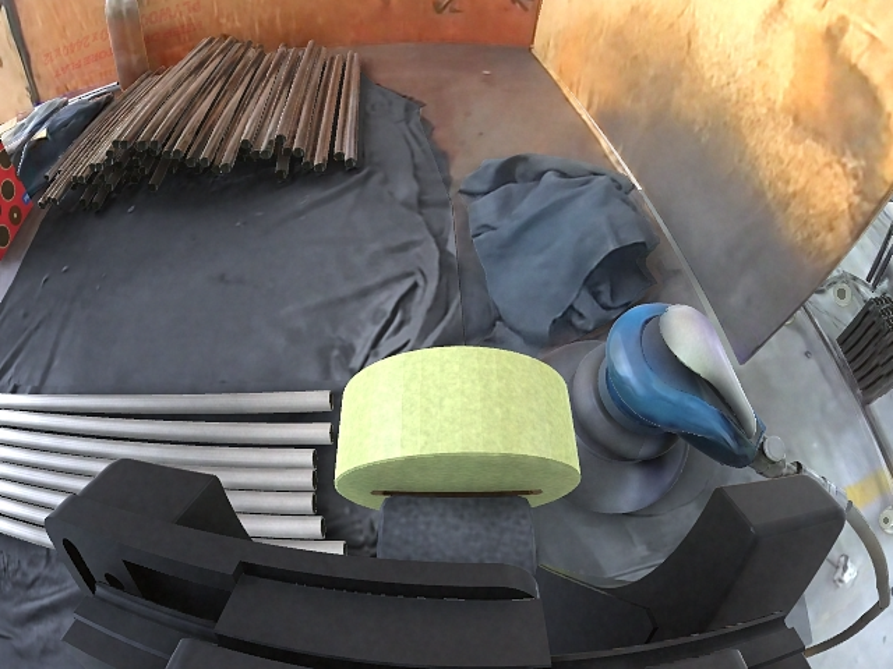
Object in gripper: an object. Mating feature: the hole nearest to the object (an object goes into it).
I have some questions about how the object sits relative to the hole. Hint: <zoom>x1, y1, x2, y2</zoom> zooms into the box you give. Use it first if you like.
<zoom>290, 390, 560, 660</zoom>
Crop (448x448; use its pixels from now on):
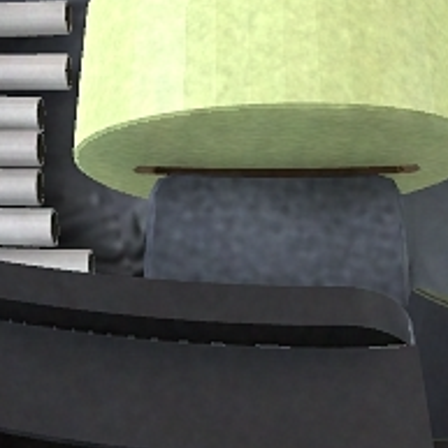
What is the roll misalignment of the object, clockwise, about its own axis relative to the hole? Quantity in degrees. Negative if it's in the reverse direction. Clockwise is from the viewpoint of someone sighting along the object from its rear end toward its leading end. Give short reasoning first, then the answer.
Across its leading end, its midline runs from [161, 171] to [390, 172]
Matched to the hole, that would run from [161, 170] to [389, 174]
So it's rolled about 3° counterclockwise
Answer: -3
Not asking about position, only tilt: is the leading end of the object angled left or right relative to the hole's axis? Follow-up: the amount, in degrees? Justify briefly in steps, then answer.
Leading end at [276, 174]
20 mm back along its center line: [277, 253]
If it were straight, that would be at [278, 255]
The difference has a component of 1.2 px left
At about 4.38 px/mm, that's 1.2 / 4.38 = 0.3 mm
Its rear end leans asin(0.3 / 20) = 1° that way, so its leading end points right
Answer: right, 1°
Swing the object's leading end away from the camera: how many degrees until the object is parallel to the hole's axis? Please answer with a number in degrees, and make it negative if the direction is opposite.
-7
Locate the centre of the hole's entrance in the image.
[279, 172]
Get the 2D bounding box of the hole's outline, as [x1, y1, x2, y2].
[148, 165, 409, 173]
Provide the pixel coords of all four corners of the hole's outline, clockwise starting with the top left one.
[148, 166], [409, 165], [402, 172], [151, 173]
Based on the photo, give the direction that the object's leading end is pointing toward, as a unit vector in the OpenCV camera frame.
[0.00, -0.74, 0.67]
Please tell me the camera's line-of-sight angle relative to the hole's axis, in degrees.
76°
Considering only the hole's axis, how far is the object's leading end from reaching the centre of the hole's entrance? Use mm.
0.5 mm
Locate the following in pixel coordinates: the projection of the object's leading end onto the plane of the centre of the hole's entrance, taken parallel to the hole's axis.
[276, 172]
